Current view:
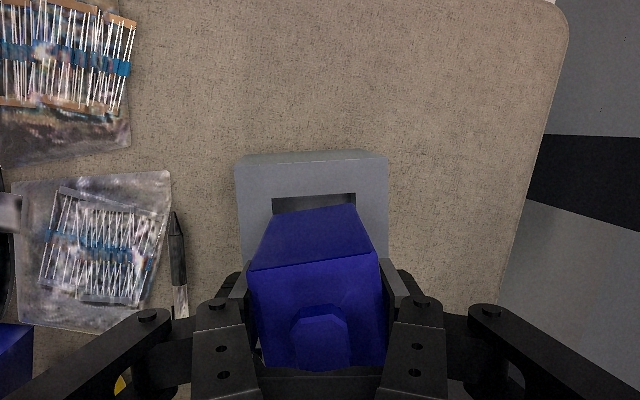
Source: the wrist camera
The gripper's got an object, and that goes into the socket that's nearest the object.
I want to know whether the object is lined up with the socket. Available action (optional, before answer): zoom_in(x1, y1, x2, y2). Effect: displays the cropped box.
zoom_in(200, 120, 480, 400)
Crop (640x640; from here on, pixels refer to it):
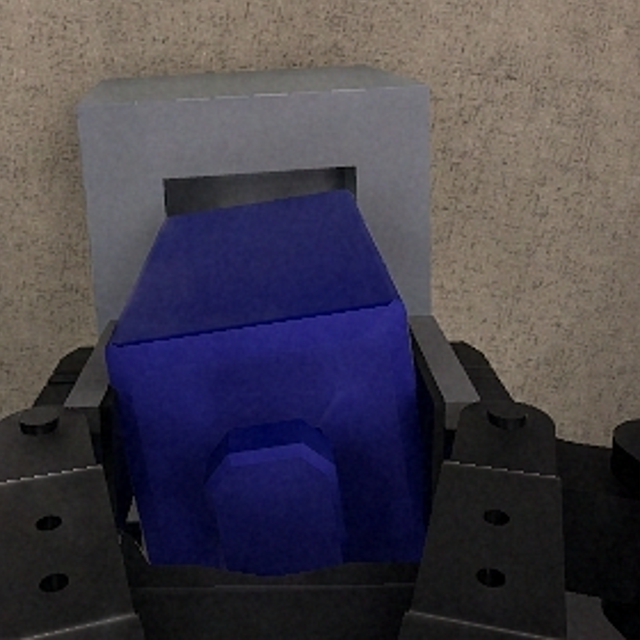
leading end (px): (271, 291)
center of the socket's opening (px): (265, 265)
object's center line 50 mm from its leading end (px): (274, 382)
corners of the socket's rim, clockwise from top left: (161, 178), (356, 164), (361, 345), (176, 363)
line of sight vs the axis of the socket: 18 degrees
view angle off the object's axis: 19 degrees
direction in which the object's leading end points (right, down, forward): [-0.01, -0.20, 0.98]
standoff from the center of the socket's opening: 17.6 mm
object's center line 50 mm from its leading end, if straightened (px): (303, 381)
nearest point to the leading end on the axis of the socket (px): (273, 287)
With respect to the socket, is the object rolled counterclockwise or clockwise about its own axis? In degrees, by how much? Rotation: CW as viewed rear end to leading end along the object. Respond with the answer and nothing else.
counterclockwise, 6 degrees
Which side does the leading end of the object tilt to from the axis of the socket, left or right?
right
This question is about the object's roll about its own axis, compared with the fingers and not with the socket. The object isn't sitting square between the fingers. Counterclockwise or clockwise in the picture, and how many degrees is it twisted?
Counterclockwise, 8°
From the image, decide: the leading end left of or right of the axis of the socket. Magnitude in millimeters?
left, 0.7 mm
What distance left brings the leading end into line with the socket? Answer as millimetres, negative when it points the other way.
-0.7
